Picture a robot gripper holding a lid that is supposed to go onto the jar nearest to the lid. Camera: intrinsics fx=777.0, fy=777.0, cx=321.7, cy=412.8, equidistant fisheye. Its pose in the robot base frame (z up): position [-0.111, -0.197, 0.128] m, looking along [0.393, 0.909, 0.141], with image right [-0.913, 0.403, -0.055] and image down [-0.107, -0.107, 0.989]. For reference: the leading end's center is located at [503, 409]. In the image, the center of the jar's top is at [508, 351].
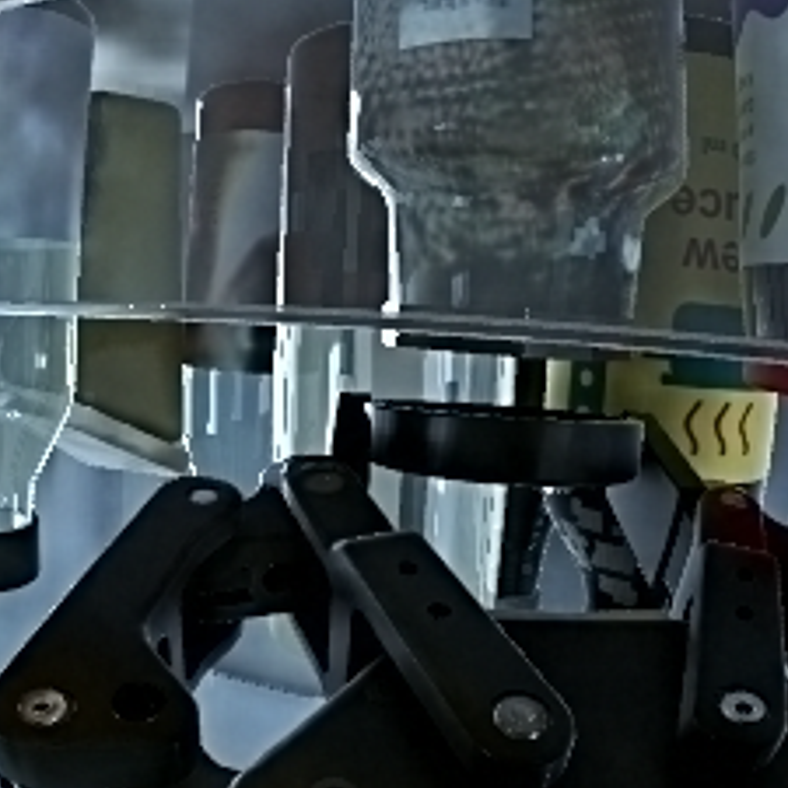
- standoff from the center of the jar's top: 12.2 mm
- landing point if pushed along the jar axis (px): [508, 351]
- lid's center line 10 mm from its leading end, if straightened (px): [499, 457]
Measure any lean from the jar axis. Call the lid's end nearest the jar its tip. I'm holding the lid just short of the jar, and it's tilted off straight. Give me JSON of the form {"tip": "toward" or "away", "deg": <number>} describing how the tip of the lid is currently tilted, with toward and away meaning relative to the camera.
{"tip": "away", "deg": 5}
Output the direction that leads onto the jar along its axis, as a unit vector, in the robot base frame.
[0.00, 0.00, -1.00]
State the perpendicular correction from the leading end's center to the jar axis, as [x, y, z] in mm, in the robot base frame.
[0.0, 0.3, 0.0]
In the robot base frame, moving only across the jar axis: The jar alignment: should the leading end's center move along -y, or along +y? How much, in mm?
Can't tell exactly from this view: somewhere between 8.0 mm -y and 9.0 mm +y. A closer look or another angle would help.
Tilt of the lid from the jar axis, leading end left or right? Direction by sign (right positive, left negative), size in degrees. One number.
-1
